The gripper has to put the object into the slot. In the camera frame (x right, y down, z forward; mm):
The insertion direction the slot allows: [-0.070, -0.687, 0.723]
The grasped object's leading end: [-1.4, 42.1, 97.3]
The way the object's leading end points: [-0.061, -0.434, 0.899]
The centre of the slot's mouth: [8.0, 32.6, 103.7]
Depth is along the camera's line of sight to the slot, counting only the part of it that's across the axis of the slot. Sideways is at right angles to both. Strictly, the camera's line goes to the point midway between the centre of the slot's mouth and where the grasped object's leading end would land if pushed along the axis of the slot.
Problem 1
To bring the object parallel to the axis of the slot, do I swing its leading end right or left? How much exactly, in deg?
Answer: right, 1°
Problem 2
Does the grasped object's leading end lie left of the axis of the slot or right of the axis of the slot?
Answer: left
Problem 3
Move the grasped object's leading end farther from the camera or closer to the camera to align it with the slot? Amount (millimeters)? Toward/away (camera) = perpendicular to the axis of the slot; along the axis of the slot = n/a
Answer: closer, 2 mm
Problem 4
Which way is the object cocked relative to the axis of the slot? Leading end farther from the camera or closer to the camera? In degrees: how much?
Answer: farther, 18°
